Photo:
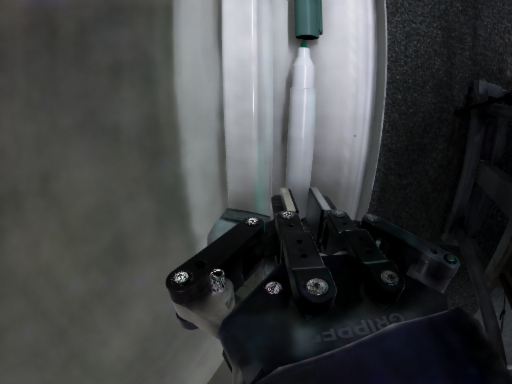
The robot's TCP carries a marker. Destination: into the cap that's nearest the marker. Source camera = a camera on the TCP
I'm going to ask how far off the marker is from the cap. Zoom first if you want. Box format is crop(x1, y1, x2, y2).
crop(250, 10, 350, 110)
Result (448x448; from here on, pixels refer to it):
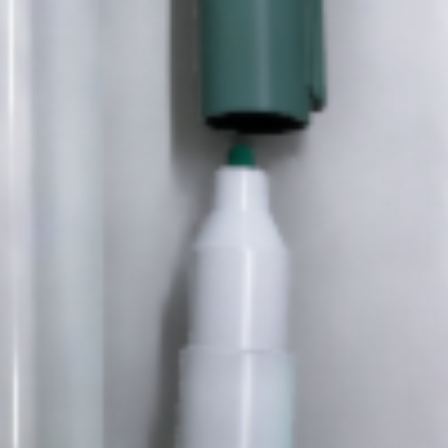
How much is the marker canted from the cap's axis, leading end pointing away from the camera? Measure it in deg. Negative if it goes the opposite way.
+0.5
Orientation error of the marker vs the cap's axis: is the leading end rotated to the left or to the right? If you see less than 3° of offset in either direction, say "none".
none
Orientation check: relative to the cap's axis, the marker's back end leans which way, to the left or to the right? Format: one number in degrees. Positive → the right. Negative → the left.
-0.8
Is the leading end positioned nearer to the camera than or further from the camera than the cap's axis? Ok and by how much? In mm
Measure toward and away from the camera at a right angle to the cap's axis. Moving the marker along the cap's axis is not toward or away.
Unclear from this view: somewhere between 8 mm nearer and 5 mm further. A closer look or another angle would help.
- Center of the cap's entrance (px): (254, 123)
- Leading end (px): (240, 144)
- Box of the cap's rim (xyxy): [204, 111, 304, 133]
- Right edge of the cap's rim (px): (304, 125)
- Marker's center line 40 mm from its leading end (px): (235, 421)
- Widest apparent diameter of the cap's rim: 100 px
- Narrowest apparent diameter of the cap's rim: 22 px
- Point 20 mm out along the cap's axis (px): (255, 258)
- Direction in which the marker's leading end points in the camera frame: [0.00, -0.91, -0.41]
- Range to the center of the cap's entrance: 15.5 cm
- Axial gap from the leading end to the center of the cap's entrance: 4 mm
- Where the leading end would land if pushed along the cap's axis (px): (240, 121)
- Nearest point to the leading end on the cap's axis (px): (254, 146)
